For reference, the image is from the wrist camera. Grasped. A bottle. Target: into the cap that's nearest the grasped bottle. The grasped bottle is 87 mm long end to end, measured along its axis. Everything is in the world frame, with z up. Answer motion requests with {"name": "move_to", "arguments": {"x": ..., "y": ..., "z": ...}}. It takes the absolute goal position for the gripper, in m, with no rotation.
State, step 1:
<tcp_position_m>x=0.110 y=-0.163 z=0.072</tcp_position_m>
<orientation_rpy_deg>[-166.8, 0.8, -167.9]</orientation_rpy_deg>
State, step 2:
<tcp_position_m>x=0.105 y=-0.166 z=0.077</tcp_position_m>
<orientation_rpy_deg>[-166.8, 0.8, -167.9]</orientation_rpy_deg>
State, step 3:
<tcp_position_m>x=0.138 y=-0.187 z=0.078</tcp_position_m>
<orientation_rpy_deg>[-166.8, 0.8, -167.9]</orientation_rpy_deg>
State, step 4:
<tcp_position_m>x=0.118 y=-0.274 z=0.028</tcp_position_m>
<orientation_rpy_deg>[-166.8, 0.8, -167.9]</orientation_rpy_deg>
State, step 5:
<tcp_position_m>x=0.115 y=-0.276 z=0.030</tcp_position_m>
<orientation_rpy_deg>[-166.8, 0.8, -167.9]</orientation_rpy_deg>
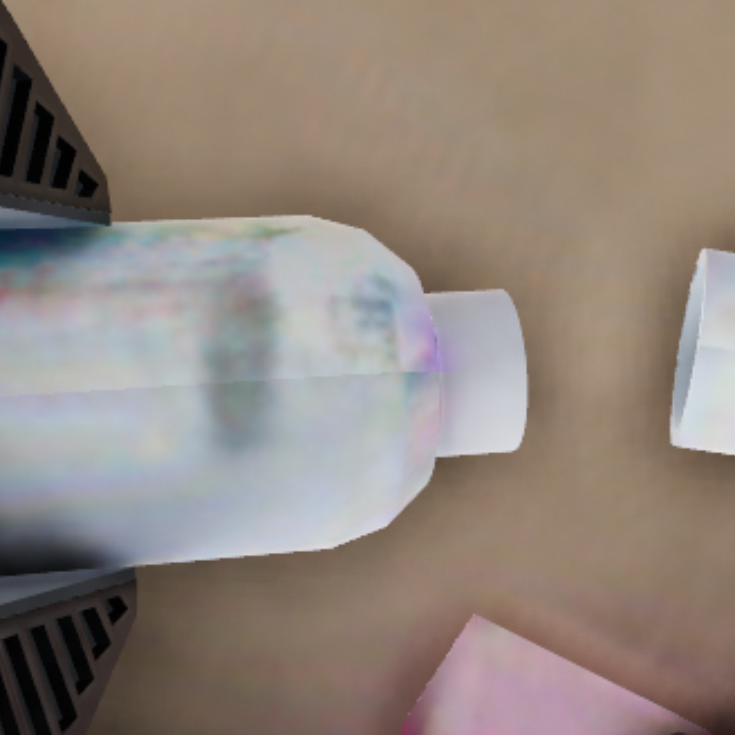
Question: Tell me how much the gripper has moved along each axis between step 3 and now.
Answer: x=-0.023 y=-0.089 z=-0.048
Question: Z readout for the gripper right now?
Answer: 0.030
